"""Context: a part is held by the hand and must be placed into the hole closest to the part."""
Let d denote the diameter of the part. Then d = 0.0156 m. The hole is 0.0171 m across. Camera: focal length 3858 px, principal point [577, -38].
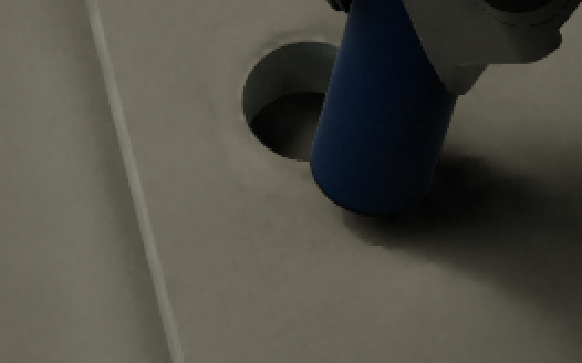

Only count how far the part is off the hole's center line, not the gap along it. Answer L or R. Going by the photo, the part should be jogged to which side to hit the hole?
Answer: L
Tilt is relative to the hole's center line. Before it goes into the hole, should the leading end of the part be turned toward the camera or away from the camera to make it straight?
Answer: away
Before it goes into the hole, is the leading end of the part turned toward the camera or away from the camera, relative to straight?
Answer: toward
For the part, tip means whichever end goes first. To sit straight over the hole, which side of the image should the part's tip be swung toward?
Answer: Right
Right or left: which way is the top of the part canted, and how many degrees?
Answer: Right, 7 degrees
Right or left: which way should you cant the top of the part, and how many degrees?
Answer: Left, 7 degrees
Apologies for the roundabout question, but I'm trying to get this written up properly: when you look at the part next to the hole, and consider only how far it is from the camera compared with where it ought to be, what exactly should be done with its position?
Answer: Move it farther from the camera
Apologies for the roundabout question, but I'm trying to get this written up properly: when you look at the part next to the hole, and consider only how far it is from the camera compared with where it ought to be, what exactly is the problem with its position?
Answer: It's too close to the camera
